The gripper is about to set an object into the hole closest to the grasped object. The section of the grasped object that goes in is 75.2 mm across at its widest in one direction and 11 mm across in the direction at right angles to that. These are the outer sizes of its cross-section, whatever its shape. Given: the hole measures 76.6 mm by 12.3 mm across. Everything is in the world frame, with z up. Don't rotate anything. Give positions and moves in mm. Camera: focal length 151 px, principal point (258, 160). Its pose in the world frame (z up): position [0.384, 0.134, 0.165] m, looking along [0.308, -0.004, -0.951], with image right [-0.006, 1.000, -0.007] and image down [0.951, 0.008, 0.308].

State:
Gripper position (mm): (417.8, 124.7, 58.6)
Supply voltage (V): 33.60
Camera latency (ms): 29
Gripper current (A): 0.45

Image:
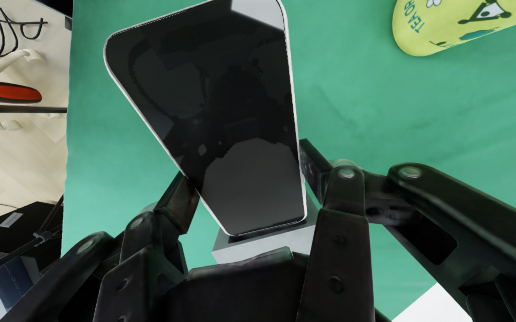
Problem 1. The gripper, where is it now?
(417.8, 124.7, 58.6)
